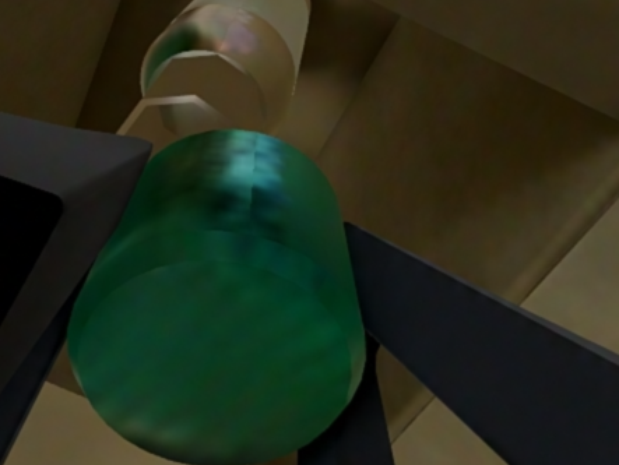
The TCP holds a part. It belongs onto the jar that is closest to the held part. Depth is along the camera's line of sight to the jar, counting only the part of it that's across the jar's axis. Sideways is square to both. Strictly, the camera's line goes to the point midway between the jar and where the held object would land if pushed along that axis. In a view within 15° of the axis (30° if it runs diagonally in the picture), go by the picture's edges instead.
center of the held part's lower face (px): [233, 226]
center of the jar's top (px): [181, 154]
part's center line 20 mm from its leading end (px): [221, 349]
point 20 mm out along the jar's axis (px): [145, 228]
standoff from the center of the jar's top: 22.2 mm
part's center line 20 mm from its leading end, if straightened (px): [199, 356]
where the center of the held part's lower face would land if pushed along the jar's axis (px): [256, 142]
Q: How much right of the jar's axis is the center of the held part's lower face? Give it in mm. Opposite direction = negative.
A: 12.3
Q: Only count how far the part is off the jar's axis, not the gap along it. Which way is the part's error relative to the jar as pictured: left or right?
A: Right
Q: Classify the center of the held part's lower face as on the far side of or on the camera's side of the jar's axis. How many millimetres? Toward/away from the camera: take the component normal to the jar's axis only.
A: camera's side, 8.4 mm
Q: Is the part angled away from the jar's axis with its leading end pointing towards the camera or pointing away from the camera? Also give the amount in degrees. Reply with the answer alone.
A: away, 6°
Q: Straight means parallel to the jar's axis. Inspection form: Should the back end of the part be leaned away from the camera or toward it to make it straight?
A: The back end should be leaned 6° away from the camera.
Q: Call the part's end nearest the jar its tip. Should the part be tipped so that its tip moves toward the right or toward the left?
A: Its tip should move toward the right.
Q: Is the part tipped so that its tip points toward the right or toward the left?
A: Its tip points toward the left.
